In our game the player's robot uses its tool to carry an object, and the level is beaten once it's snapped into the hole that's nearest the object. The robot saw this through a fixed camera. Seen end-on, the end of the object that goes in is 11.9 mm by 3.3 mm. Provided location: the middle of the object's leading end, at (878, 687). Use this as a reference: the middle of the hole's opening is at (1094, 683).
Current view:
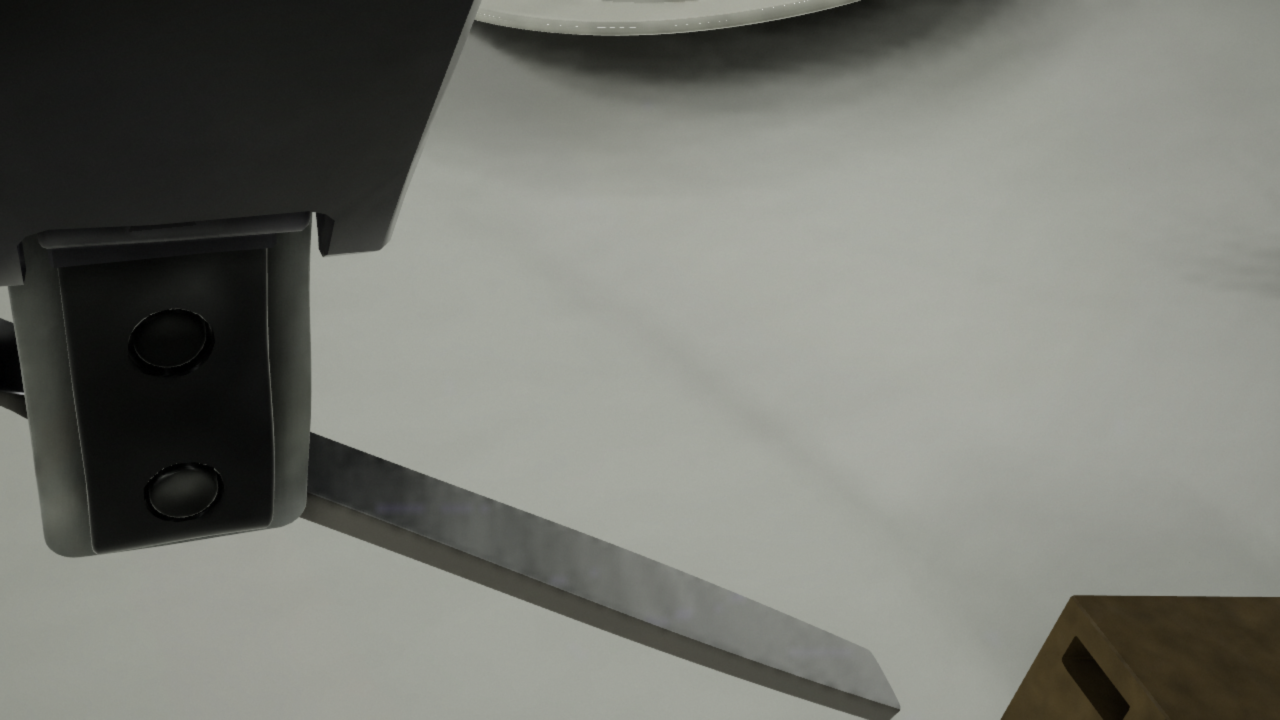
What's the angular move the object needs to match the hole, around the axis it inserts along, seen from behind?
4 degrees counterclockwise
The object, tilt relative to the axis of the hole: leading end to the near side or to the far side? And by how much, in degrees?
17° to the far side
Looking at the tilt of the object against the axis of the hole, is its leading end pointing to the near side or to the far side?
Far side
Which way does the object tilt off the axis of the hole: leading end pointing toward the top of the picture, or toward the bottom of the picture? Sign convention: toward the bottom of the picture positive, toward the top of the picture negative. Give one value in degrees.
14
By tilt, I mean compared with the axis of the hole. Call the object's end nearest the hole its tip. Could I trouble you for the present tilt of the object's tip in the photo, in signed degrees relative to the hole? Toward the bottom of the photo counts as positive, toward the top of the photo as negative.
+14°
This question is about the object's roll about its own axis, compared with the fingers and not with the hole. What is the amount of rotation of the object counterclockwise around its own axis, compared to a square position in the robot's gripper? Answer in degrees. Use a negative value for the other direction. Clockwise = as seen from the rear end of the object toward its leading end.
0
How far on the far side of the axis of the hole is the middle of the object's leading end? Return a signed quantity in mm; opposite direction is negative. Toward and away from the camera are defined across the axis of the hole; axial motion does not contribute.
0.1
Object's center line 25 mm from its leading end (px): (742, 637)
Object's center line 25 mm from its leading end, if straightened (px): (702, 691)
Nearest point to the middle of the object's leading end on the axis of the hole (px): (878, 688)
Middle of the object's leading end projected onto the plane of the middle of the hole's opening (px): (1094, 682)
